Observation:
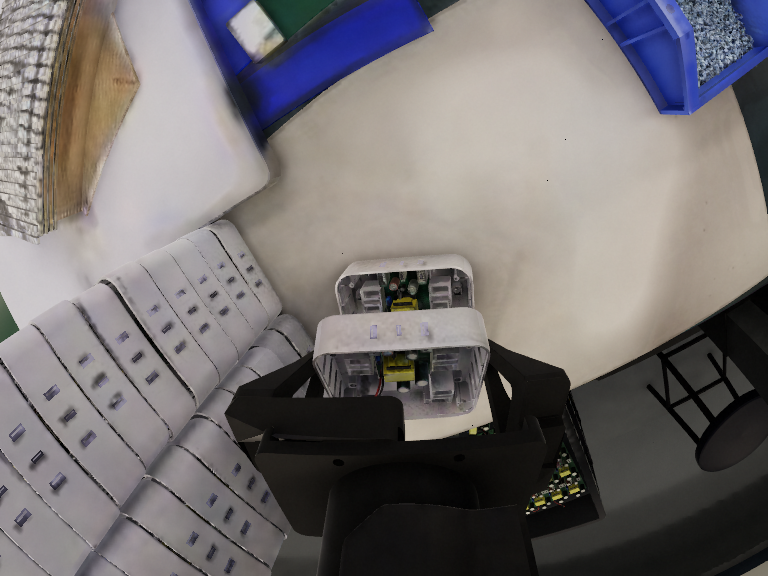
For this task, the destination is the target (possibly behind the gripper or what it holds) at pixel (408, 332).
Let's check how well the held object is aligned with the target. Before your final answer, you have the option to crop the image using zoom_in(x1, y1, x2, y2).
zoom_in(290, 240, 540, 490)
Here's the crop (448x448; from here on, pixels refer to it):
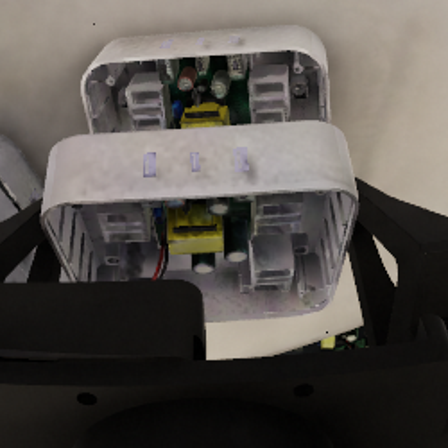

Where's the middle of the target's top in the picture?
[211, 165]

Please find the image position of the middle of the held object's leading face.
[202, 209]

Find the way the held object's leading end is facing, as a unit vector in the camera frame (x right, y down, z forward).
[0.00, -0.74, 0.67]

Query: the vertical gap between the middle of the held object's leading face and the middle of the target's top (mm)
29.9

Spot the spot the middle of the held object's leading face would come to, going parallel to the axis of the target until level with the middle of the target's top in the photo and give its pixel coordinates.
[213, 165]

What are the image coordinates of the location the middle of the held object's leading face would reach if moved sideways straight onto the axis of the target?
[200, 209]

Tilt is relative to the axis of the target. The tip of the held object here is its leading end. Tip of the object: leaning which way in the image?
Left

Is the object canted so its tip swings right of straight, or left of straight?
Left

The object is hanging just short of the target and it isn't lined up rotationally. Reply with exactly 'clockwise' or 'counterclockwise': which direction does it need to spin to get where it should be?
counterclockwise

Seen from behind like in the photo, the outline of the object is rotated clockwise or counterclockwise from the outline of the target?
clockwise

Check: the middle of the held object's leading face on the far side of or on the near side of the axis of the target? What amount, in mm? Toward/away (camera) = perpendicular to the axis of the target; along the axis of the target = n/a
0.4 mm to the near side

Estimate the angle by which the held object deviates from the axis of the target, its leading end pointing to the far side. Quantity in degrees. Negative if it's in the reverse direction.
-21

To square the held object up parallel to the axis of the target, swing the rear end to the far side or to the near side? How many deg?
21° to the near side
